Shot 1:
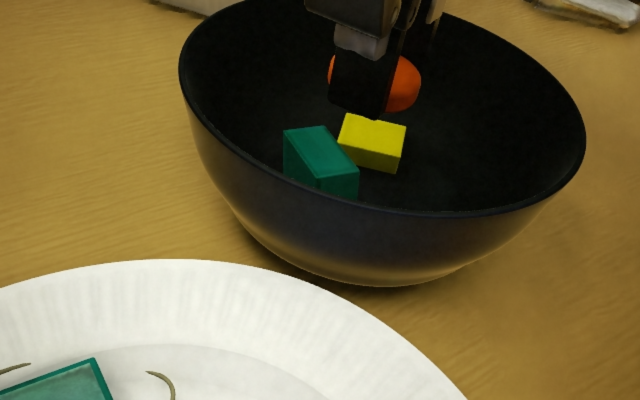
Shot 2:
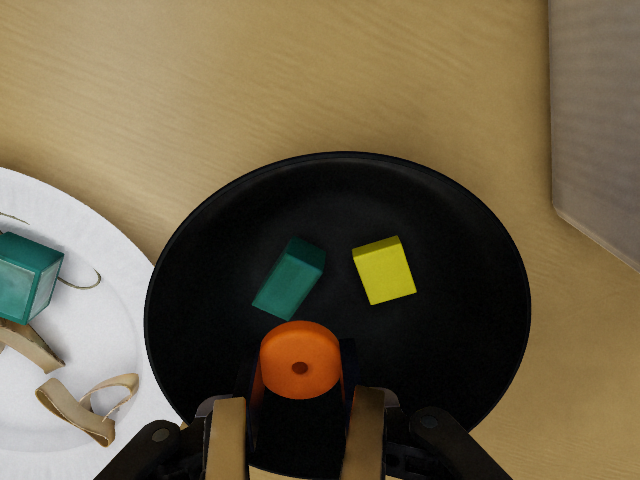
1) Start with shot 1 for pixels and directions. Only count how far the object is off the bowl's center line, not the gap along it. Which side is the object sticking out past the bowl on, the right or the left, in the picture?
left

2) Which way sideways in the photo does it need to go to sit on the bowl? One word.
right

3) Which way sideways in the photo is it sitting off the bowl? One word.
left

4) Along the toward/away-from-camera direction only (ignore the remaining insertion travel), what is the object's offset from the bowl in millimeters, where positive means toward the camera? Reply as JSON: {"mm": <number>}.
{"mm": 17}
